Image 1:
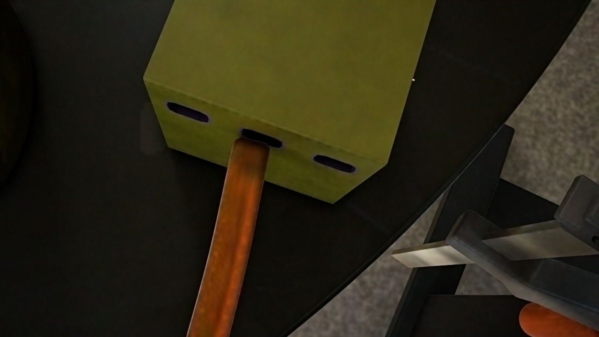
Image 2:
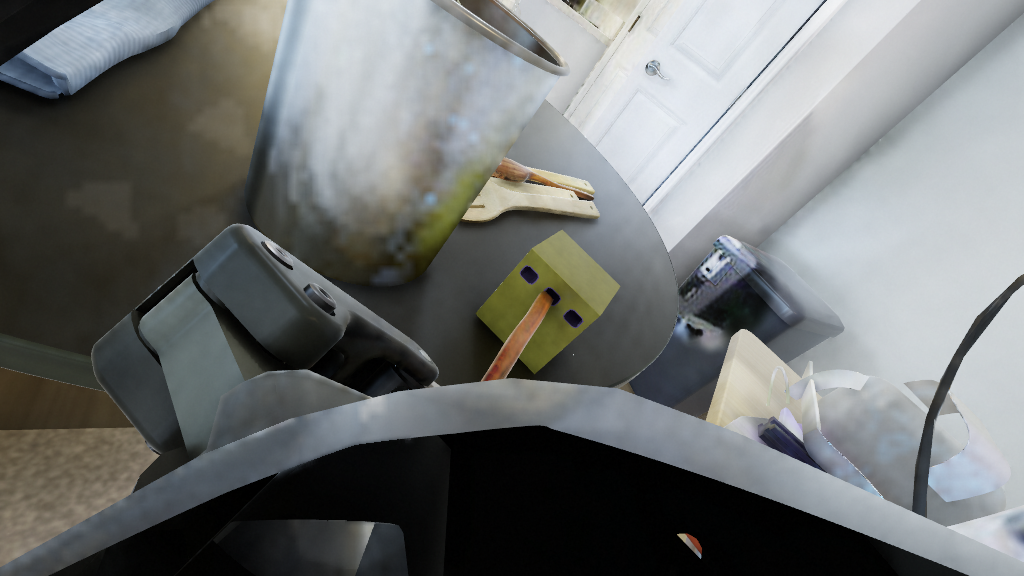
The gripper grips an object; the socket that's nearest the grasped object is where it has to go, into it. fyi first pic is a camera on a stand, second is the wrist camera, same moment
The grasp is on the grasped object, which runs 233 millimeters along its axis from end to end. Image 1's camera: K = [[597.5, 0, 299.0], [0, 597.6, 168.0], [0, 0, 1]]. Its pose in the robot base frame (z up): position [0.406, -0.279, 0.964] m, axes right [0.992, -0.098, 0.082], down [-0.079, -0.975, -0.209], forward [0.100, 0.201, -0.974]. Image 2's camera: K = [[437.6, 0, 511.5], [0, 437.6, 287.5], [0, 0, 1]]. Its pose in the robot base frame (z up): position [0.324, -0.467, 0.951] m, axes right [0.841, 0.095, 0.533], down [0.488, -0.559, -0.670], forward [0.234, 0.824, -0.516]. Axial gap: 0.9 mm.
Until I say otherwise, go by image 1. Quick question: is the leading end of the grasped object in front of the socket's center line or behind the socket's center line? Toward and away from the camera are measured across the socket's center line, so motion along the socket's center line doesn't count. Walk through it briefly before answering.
Image 1: leading end at [252, 141], socket at [261, 138]
Image 2: leading end at [545, 297], socket at [551, 296]
Let g be the gap along the axis, d the offset away from image 1's camera, and s the offset to the right in image 1
s ≈ -1.9 mm
In image 1 it looks 1.5 mm out along the axis: 0.97 g + 0.25 d = 1.5
In image 2 it looks 2.7 mm out along the axis: 0.48 g + 0.88 d = 2.7
Solving: g = 0.9 mm, d = 2.6 mm
Answer: Behind
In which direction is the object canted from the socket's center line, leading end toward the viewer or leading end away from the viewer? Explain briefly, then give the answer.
If it were straight, the object would be seen about 76° from end-on
It's seen about 73° from end-on
Its back end leans 76 - 73 = 3° toward the viewer, so its leading end points away from the viewer
Answer: Away
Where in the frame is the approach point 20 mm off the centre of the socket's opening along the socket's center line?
[235, 213]
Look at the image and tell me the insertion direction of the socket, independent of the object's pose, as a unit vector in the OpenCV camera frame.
[0.31, -0.92, 0.22]
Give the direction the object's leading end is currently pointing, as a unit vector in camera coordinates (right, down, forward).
[0.19, -0.95, 0.26]
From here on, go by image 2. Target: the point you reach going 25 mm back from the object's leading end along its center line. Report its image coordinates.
[535, 313]
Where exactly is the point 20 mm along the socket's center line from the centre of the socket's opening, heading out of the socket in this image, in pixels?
[539, 307]
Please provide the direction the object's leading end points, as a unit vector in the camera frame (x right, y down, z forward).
[0.32, -0.36, 0.88]
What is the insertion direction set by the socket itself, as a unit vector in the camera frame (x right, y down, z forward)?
[0.42, -0.32, 0.85]
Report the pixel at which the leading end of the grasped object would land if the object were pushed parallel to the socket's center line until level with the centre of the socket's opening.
[546, 296]
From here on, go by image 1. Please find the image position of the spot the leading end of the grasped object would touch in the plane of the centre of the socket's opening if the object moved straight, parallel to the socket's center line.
[253, 138]
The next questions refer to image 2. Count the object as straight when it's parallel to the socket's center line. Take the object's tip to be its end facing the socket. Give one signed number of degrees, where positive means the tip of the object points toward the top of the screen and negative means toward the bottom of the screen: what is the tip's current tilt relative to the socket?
2
